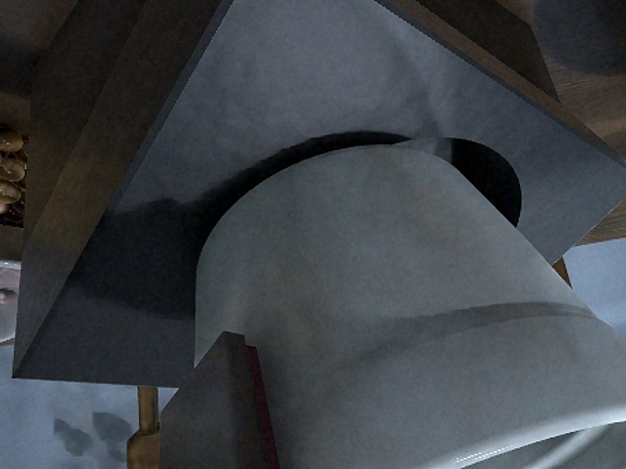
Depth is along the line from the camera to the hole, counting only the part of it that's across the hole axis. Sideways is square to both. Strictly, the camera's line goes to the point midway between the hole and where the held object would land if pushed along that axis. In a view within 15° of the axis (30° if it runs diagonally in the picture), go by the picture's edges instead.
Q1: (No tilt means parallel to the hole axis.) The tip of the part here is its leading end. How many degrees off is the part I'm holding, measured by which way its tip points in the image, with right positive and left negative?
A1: 3°
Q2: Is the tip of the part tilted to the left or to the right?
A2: The tip is tilted to the right.
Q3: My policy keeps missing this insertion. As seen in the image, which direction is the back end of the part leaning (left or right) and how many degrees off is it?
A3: Left, 3 degrees
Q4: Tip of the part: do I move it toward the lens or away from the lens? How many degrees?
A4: Away from the lens, 3°
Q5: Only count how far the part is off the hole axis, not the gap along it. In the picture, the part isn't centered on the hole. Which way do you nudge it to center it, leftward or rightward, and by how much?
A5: Rightward, 11 mm
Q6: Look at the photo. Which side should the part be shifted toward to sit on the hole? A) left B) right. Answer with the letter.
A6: B
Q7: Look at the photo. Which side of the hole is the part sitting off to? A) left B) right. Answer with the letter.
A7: A
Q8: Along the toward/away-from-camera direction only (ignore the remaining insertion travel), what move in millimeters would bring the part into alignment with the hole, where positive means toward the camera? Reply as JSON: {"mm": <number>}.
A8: {"mm": -18}
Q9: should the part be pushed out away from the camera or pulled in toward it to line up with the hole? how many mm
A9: pushed out away from the camera, 18 mm
